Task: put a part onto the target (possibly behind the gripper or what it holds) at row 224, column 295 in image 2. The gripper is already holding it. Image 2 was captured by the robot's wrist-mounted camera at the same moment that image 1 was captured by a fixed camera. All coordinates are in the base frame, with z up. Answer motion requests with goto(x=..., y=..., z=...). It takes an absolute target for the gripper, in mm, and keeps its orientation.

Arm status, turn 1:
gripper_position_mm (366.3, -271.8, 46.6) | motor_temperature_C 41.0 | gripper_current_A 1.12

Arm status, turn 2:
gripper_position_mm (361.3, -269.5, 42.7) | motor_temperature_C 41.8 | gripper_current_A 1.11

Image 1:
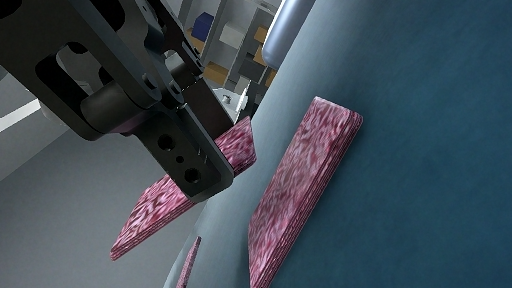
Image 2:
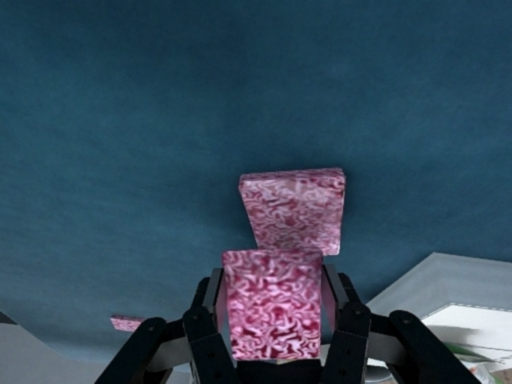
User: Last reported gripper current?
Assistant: 1.11 A

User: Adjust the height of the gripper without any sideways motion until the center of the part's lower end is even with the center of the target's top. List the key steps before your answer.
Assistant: Now at (361.3, -269.5, 42.7)
Move by (0.0, 0.0, -43.2)
x: 361.3 + 0.0 = 361.3
y: -269.5 + 0.0 = -269.5
z: 42.7 - 43.2 = -0.5
Answer: goto(x=361.3, y=-269.5, z=-0.5)

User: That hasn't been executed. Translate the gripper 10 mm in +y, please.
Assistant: goto(x=361.3, y=-259.5, z=42.7)
